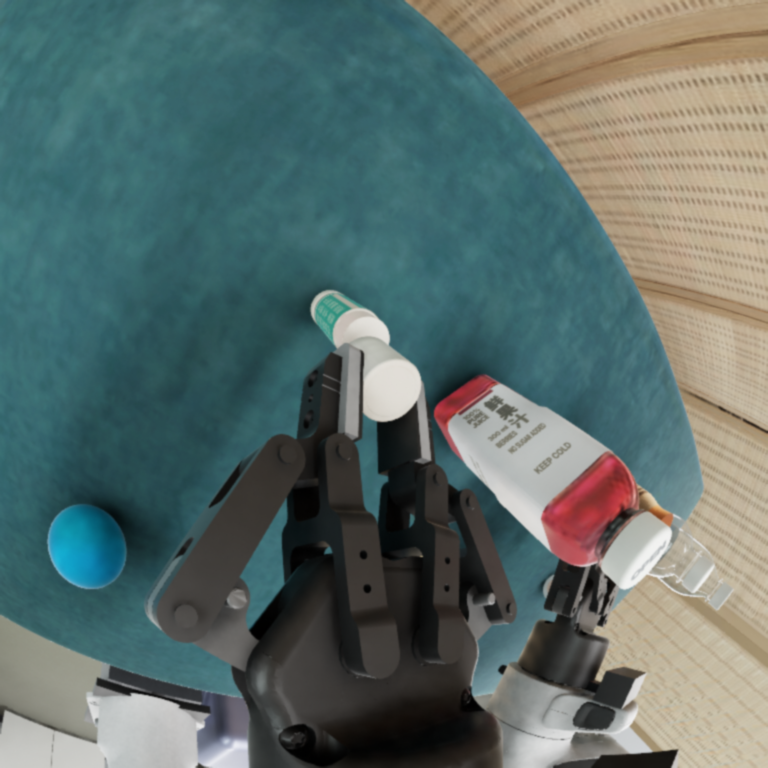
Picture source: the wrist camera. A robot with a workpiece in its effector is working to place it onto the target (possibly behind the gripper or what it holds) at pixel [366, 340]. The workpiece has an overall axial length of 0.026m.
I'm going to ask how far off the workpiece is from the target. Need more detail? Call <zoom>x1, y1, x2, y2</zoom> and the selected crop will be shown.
<zoom>280, 270, 420, 410</zoom>
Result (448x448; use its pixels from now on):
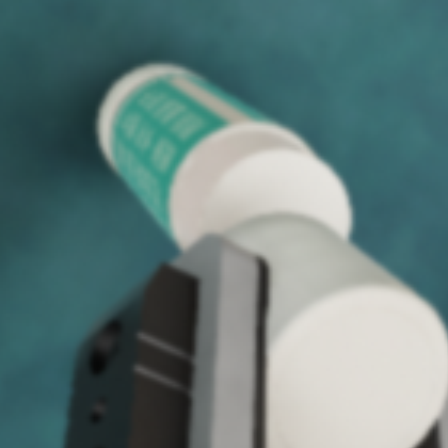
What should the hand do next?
Swing the workpiece's rear end 5° to the left and 5° toward the top of the picture, pivoting on its leading end. Move the workpiece 4.8 mm to the right and 6.7 mm toward the top of the picture. Then slide it straight on.
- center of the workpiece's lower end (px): (270, 303)
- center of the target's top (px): (277, 226)
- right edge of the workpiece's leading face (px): (357, 290)
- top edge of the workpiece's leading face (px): (271, 211)
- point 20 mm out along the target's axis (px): (324, 266)
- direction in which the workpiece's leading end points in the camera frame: [-0.42, -0.42, 0.81]
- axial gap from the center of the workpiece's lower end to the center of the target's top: 12.4 mm
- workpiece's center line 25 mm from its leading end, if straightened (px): (334, 372)
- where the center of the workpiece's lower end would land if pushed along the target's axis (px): (244, 276)
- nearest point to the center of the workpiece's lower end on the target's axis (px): (304, 250)
